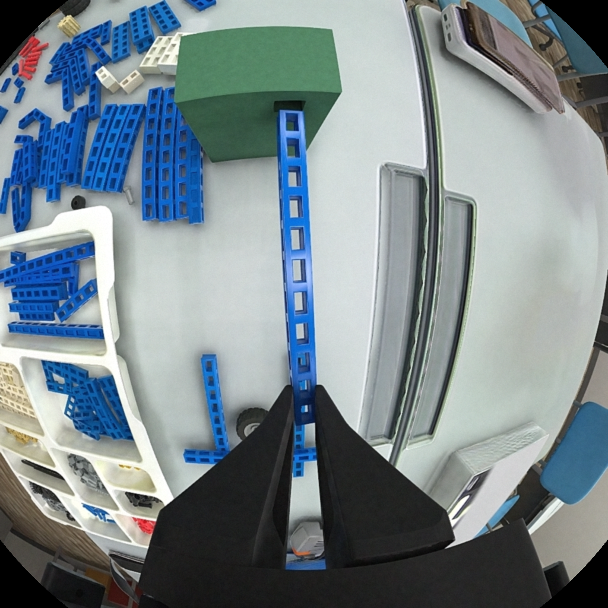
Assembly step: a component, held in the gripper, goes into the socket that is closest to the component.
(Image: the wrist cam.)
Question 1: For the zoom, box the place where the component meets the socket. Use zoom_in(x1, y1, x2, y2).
zoom_in(210, 70, 340, 200)
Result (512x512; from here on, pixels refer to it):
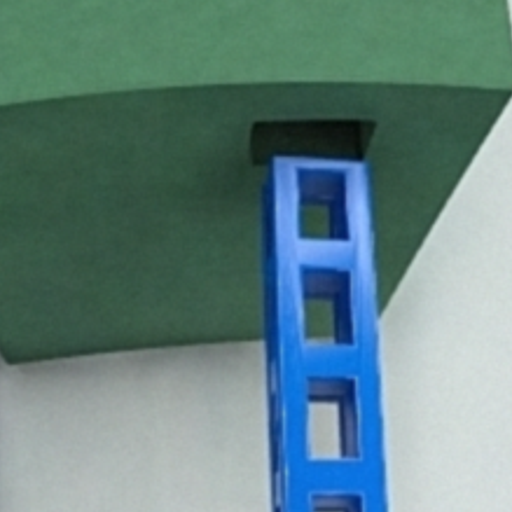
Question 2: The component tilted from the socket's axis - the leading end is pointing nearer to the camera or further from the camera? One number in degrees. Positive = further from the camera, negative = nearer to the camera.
5
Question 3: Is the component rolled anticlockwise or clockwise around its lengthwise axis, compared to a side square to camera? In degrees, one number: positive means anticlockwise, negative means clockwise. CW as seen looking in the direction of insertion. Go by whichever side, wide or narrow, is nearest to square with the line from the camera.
-12
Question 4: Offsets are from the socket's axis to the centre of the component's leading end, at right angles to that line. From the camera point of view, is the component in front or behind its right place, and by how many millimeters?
Behind, 2 mm
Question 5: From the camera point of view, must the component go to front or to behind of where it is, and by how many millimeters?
To front, 2 mm
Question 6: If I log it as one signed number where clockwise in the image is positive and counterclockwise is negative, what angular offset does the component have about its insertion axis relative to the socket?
4°
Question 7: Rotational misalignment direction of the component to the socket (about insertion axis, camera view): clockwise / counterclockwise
clockwise
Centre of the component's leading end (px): (313, 175)
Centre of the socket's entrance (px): (310, 142)
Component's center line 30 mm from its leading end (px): (325, 438)
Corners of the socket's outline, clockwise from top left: (252, 121), (378, 120), (362, 163), (246, 165)
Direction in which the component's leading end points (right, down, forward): [-0.05, -0.98, -0.17]
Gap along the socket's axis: 3 mm
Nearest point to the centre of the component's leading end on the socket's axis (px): (311, 165)
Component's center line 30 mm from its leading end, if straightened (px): (333, 444)
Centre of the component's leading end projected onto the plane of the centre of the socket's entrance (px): (311, 153)
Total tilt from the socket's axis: 5°
